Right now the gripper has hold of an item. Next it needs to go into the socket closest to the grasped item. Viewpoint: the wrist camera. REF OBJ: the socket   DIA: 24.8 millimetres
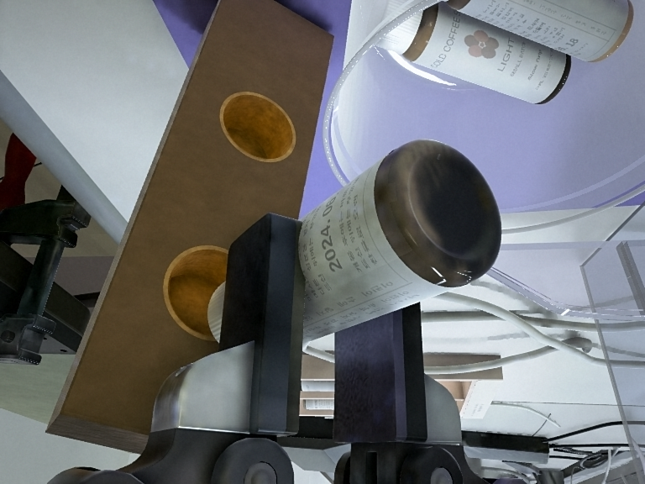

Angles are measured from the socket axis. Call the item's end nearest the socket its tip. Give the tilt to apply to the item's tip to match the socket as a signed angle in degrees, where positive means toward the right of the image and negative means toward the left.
+2°
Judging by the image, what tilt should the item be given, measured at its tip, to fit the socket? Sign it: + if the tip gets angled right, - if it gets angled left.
2°
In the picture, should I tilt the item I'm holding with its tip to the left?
No
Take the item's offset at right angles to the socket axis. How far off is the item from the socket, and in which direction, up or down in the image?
7 mm down
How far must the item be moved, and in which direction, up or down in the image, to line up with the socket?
7 mm up
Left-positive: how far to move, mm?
8 mm
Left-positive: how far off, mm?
-8 mm
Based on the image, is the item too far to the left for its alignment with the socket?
No
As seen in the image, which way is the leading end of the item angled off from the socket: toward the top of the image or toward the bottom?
top
